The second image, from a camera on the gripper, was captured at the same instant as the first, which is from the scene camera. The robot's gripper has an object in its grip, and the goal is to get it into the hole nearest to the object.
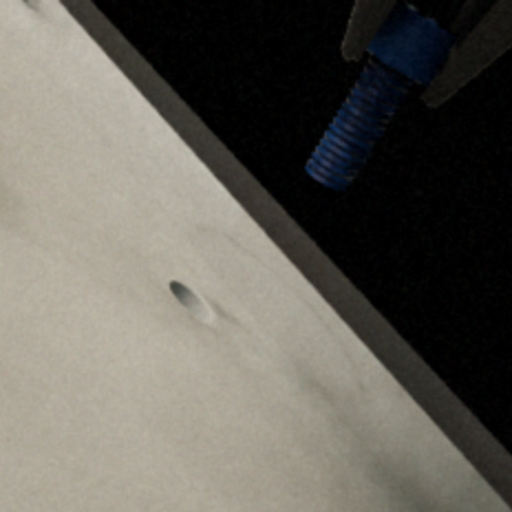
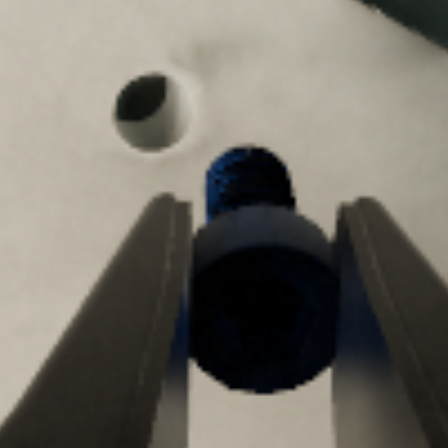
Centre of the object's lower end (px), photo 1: (325, 178)
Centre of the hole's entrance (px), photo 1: (190, 299)
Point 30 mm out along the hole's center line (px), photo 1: (313, 168)
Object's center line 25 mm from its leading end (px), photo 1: (414, 34)
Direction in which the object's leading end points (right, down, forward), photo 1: [-0.49, 0.76, 0.43]
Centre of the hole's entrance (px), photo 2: (154, 112)
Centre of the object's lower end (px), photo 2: (247, 183)
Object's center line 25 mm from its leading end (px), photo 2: (263, 305)
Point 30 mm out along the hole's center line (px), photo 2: (219, 189)
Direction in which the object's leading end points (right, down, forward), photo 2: [-0.13, -0.19, 0.97]
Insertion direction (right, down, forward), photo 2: [-0.34, -0.12, 0.93]
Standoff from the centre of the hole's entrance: 30 mm
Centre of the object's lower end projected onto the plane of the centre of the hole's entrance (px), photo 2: (176, 108)
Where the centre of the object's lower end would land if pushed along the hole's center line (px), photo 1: (202, 309)
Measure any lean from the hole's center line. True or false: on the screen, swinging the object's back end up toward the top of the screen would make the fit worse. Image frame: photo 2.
False
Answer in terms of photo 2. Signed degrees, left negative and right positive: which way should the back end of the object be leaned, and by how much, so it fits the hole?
+13°
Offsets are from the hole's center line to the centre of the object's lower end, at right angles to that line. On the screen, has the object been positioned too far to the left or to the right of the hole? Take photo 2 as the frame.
It has been positioned too far to the right.
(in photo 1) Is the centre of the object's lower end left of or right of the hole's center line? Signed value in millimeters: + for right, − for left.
3
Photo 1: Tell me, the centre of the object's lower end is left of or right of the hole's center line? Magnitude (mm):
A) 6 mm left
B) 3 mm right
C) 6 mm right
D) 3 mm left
B
